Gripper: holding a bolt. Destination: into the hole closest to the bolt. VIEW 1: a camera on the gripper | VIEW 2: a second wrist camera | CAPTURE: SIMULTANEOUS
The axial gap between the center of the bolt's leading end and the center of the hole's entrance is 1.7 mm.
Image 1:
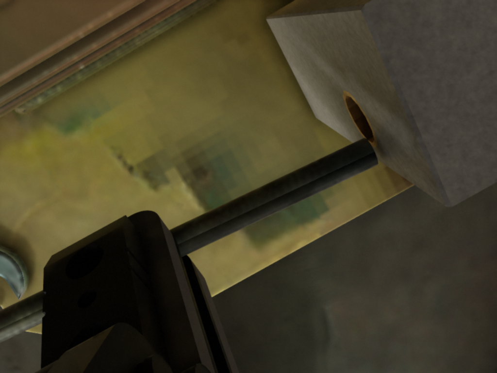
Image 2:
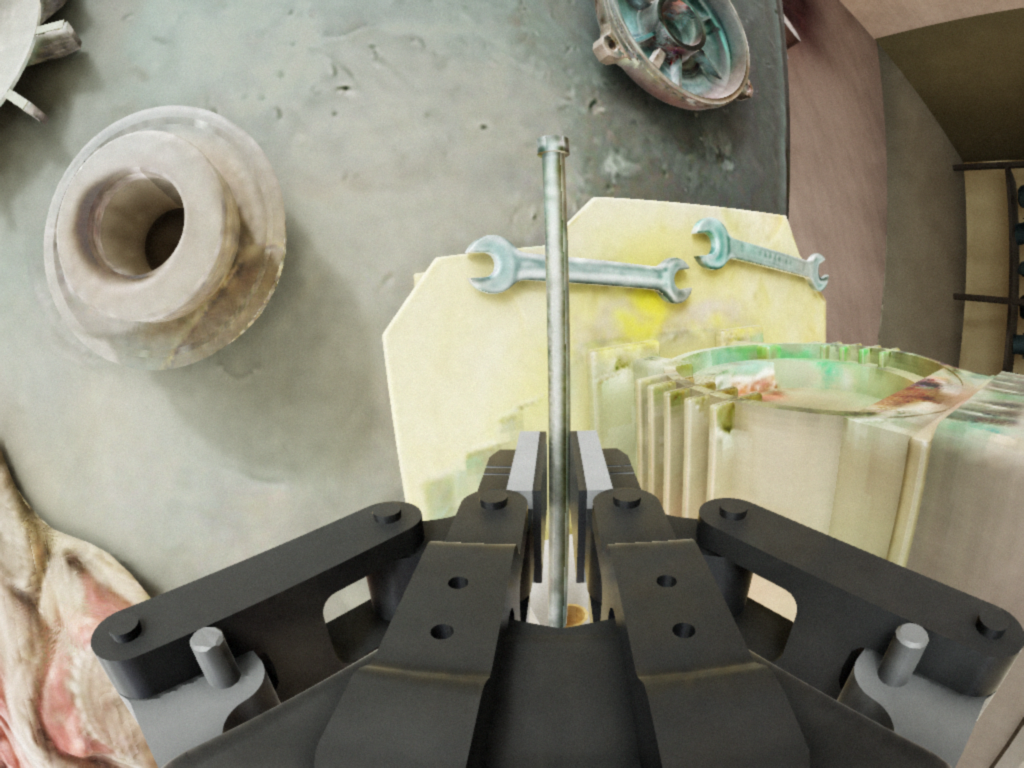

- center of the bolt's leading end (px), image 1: (370, 151)
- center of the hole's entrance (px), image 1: (359, 119)
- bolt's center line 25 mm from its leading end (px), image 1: (251, 207)
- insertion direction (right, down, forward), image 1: [0.87, -0.50, -0.05]
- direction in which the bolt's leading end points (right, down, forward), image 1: [0.90, -0.43, -0.04]
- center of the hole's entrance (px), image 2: (568, 615)
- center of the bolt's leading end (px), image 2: (557, 623)
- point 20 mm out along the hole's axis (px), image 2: (566, 563)
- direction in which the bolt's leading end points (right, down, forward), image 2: [0.02, 0.99, 0.16]
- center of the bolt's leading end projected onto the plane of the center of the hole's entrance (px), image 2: (557, 627)
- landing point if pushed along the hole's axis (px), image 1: (378, 147)

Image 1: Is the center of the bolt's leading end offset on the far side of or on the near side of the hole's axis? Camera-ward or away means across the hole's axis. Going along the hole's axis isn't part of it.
near side

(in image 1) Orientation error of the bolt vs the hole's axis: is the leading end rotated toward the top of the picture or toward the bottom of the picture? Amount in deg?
4.2 degrees down

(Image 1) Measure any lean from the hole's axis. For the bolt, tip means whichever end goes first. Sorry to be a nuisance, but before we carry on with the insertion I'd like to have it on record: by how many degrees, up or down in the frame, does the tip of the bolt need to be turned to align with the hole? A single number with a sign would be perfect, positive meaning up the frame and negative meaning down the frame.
+4.2°
